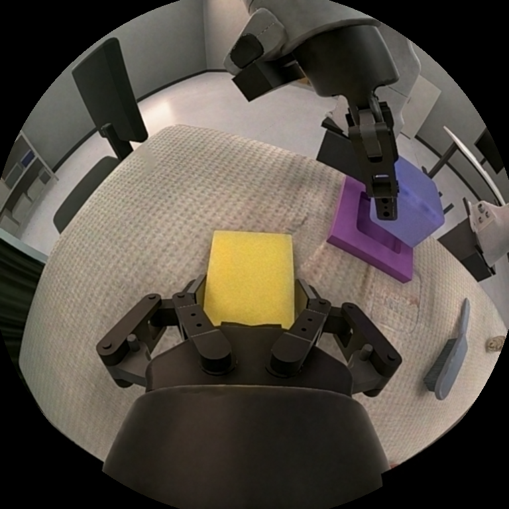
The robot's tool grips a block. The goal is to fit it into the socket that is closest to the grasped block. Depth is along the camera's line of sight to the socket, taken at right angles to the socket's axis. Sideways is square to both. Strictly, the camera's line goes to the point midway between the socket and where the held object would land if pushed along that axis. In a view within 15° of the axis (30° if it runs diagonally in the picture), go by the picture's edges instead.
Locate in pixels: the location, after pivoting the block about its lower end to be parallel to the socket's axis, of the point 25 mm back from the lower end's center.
(405, 201)
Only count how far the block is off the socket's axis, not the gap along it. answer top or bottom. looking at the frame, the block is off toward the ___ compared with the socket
bottom
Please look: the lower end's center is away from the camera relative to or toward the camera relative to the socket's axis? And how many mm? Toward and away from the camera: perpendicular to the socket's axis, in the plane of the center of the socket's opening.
Can't tell exactly from this view: somewhere between 2.0 mm toward and 8.0 mm away. A closer look or another angle would help.
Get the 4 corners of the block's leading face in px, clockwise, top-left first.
(372, 182), (411, 209), (412, 249), (368, 219)
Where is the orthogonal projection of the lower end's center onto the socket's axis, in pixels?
(390, 211)
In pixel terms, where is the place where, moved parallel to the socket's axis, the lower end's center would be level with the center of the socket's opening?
(384, 222)
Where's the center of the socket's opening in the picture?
(381, 220)
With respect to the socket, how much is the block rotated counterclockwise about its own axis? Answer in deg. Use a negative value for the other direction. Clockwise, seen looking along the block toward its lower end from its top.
-2
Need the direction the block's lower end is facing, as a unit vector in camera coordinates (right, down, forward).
[-0.04, 0.39, 0.92]
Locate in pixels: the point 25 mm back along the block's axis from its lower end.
(405, 201)
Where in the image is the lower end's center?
(393, 213)
